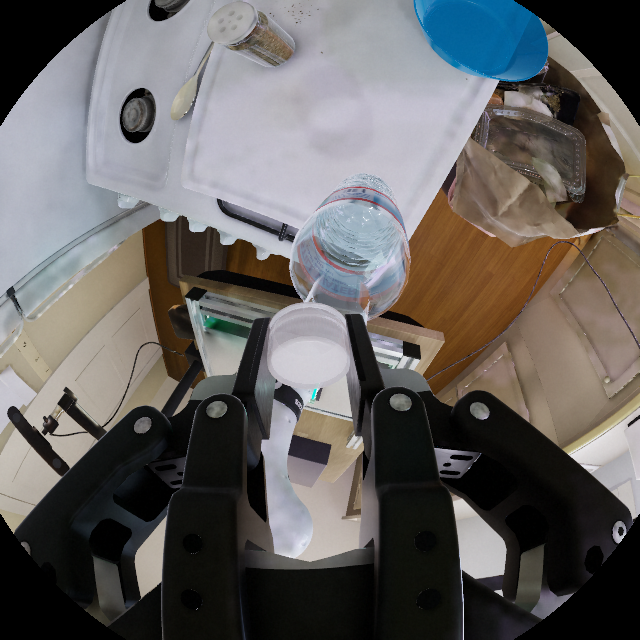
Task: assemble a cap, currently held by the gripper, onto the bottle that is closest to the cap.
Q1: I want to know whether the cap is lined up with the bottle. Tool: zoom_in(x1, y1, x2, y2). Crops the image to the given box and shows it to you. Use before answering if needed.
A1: zoom_in(210, 220, 400, 410)
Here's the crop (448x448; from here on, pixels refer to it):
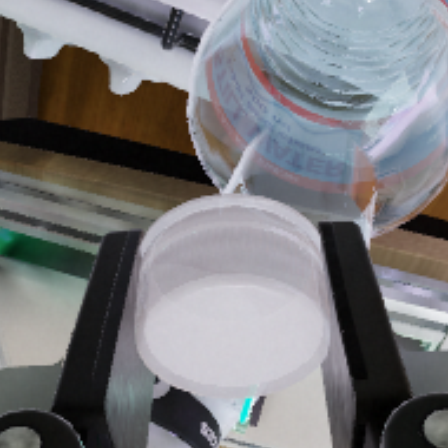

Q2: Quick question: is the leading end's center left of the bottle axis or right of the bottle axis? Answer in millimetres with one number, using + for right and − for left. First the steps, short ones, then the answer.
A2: Leading end at (232, 268), bottle at (291, 236)
Gap along the axis ≈ 8.2 mm
Pushed straight on, it lands at (245, 234)
Its miss has a component of 45.2 px left
Scale that way ≈ 6.35 px/mm
Offset = 45.2 / 6.35 = 7.1 mm
Final answer: -7.1

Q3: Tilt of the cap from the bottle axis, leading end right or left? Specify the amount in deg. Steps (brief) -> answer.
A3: Leading end at (232, 268)
10 mm back along its center line: (233, 319)
If it were straight, that would be at (214, 316)
The difference has a component of 19.3 px right
At about 7.28 px/mm, that's 19.3 / 7.28 = 2.7 mm
Its tail end leans asin(2.7 / 10) = 16° that way, so its leading end points left
Final answer: 16 degrees left

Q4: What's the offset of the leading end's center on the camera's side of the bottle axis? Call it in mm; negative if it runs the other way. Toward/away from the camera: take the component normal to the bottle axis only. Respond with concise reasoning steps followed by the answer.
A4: Leading end at (232, 268), bottle at (291, 236)
Gap along the axis ≈ 8.2 mm
Pushed straight on, it lands at (245, 234)
Its miss has a component of 12.5 px away from the camera
Scale that way ≈ 4.79 px/mm
Offset = 12.5 / 4.79 = 2.6 mm
Final answer: -2.6
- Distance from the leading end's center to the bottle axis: 7.6 mm
